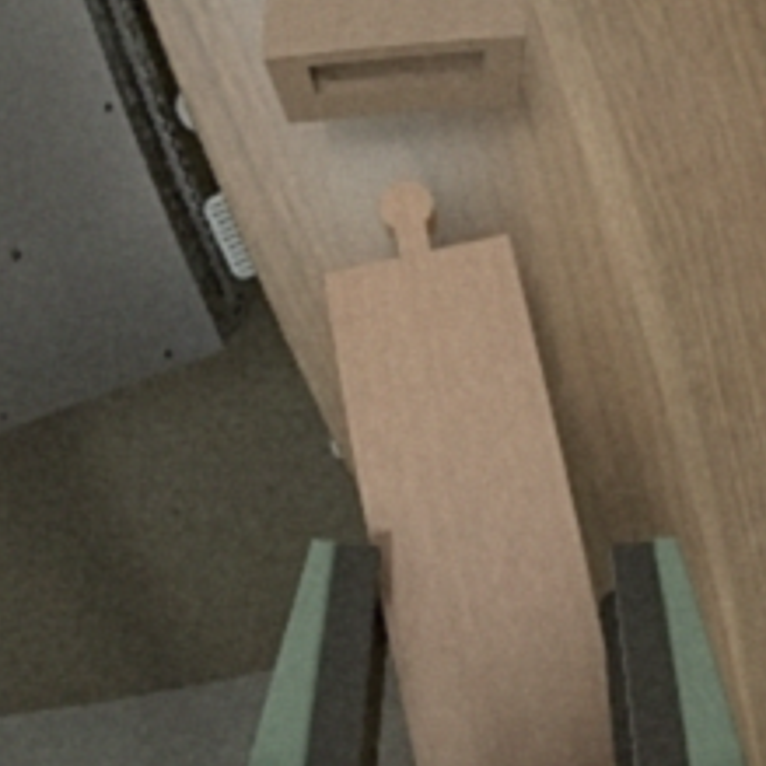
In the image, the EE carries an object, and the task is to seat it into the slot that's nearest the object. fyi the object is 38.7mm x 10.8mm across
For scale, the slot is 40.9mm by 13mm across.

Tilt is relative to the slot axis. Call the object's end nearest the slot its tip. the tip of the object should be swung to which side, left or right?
right
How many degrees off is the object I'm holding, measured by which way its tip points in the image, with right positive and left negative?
-7°
